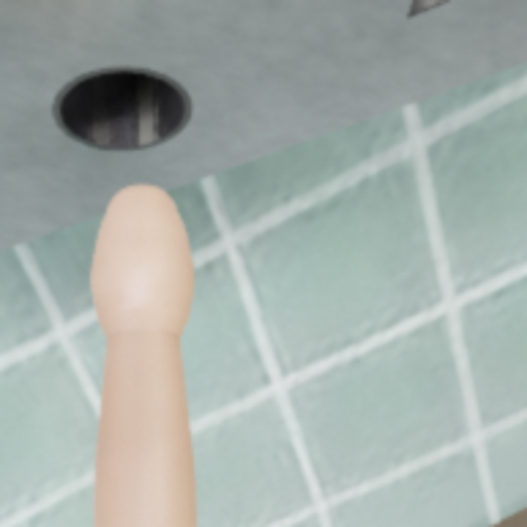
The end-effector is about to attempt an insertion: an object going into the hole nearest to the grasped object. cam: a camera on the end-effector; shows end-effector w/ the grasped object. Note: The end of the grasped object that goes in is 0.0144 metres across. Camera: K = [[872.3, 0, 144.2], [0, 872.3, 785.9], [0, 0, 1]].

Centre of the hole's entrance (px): [122, 112]
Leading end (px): [141, 192]
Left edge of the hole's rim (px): [60, 113]
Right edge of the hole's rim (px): [184, 110]
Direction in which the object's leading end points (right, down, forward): [-0.01, -0.98, -0.21]
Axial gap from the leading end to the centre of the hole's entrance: 12.9 mm
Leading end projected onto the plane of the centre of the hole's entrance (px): [139, 87]
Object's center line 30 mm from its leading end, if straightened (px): [146, 423]
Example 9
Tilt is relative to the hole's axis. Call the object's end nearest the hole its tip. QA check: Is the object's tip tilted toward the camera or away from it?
The tip is tilted 3° toward the camera.
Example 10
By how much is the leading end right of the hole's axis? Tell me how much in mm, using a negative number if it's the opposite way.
2.4
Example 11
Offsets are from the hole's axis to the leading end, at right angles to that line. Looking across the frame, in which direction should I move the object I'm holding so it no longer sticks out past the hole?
To the left.
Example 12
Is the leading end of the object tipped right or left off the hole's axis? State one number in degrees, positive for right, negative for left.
1
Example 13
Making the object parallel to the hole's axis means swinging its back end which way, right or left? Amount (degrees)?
Right, 1 deg
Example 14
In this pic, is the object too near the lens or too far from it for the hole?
Too near
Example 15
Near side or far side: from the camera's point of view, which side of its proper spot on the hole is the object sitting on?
Near side
